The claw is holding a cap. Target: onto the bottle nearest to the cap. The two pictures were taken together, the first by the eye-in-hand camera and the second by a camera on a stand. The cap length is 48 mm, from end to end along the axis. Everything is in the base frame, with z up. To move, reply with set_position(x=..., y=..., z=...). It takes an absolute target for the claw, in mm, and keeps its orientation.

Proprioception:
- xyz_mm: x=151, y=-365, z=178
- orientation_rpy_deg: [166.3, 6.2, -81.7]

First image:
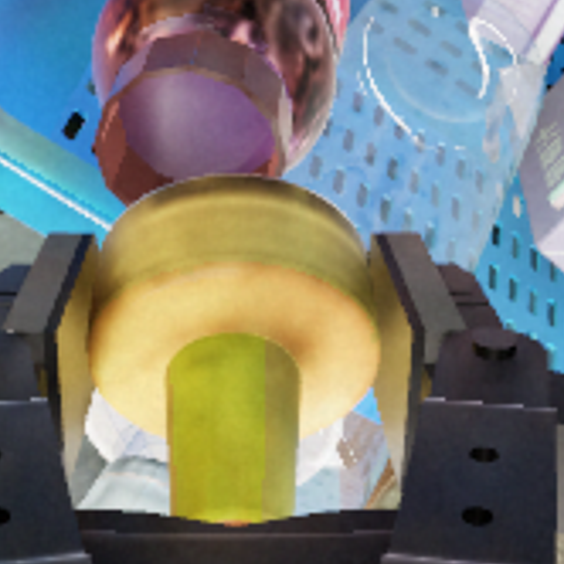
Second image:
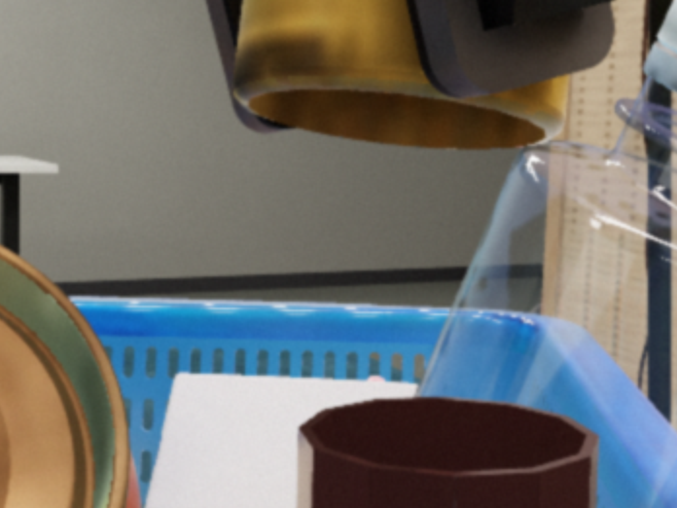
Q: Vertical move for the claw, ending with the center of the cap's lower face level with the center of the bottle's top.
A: set_position(x=151, y=-365, z=142)

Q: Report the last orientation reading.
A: [166.3, 6.2, -81.7]
